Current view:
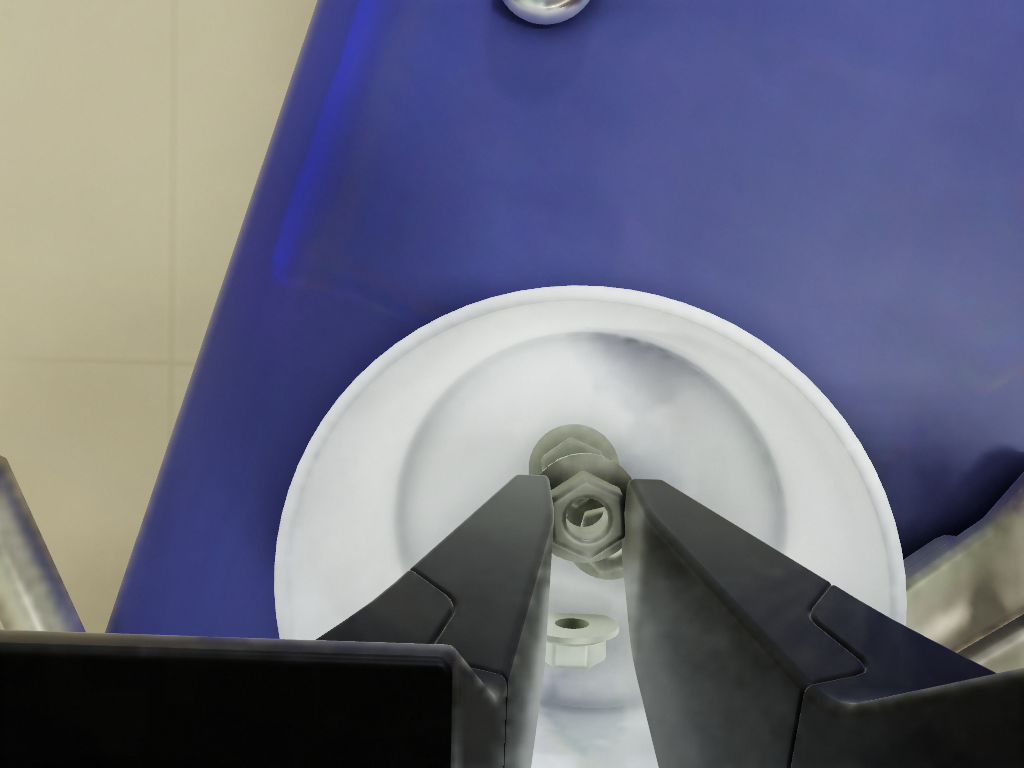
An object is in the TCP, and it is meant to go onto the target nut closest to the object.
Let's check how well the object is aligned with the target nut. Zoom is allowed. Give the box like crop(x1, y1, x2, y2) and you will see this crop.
crop(500, 410, 680, 590)
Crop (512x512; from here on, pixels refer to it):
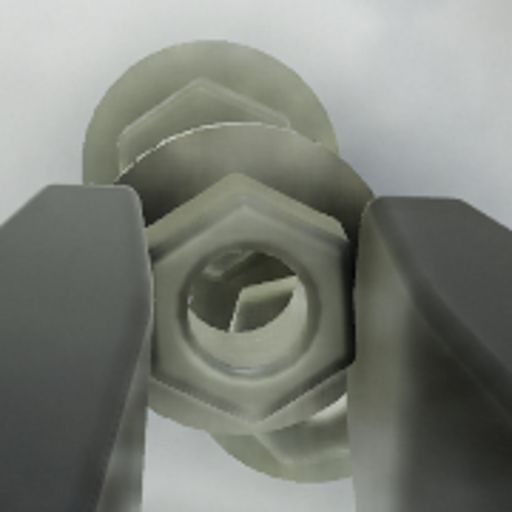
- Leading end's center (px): x=237, y=275
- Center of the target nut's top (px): x=208, y=181
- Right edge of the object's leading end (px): x=397, y=273
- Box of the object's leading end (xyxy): [79, 120, 395, 427]
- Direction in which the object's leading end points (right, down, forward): [0.00, -0.15, 0.99]
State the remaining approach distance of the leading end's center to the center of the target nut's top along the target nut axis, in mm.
Can't tell exactly from nearly end-on: about 11 to 25 mm. A look from the side would settle it.
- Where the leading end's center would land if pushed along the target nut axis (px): x=246, y=203
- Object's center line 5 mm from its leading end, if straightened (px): x=235, y=296
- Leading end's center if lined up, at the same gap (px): x=193, y=248
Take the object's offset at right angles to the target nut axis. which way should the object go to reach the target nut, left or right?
left
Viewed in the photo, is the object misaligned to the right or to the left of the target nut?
Right
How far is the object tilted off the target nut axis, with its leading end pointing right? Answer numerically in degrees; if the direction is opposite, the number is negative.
-6
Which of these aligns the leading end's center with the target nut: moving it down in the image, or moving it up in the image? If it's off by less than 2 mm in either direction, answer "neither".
neither
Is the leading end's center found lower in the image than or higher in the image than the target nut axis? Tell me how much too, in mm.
Lower, 1.1 mm
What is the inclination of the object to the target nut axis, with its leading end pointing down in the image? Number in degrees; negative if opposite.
-6
